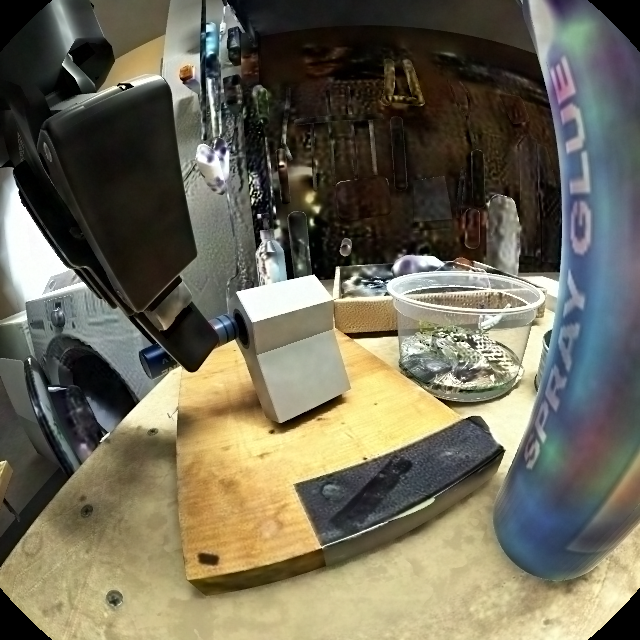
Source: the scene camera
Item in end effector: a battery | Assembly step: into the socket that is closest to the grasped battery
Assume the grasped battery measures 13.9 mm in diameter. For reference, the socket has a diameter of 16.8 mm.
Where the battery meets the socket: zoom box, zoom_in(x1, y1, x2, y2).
zoom_in(150, 250, 280, 380)
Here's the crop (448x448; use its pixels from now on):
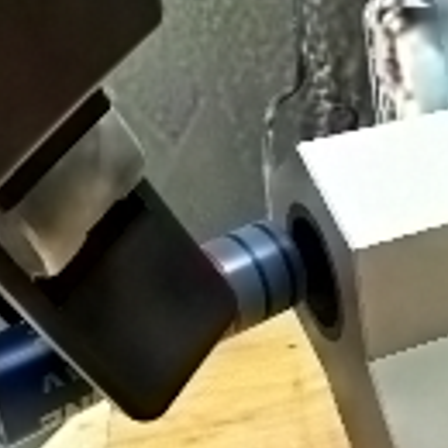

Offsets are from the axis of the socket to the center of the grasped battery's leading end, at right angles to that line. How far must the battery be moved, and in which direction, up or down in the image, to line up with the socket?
2.9 mm down

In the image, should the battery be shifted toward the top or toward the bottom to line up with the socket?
Toward the bottom

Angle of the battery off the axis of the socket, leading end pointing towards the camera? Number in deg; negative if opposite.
-16

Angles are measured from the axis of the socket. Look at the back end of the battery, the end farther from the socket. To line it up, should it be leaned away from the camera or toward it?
Away

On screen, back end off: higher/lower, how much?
Lower, 7°

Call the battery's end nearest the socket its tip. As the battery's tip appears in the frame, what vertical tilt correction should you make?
Tip tilted down

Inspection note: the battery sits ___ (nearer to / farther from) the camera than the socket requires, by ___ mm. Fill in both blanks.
Farther from, 7.1 mm

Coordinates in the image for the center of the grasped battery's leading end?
(285, 259)

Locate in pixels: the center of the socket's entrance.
(313, 272)

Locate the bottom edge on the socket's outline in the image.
(329, 328)

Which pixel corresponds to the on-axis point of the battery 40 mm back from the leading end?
(51, 367)

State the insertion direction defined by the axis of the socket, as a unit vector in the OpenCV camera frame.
[0.80, -0.26, 0.54]

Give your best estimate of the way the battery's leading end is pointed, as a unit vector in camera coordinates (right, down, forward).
[0.59, -0.33, 0.73]

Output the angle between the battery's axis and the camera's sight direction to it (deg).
59 degrees

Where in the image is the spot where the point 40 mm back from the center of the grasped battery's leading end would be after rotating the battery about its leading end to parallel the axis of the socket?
(28, 335)

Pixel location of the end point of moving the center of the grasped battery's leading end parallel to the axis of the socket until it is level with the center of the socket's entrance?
(294, 257)

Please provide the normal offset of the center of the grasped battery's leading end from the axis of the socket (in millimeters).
7.6 mm
